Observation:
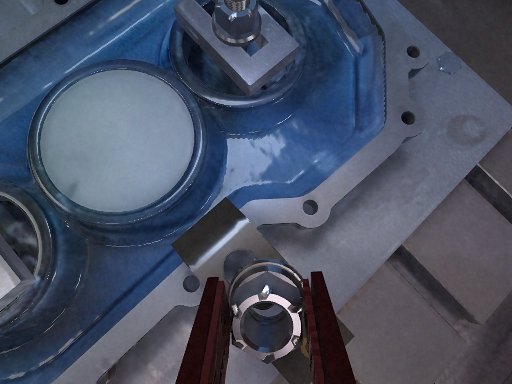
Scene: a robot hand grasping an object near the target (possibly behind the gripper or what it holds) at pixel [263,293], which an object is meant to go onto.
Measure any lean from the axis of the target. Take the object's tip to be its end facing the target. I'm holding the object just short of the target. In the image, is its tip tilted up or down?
Up
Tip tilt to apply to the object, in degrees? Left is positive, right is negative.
+6.6°
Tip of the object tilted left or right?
Right
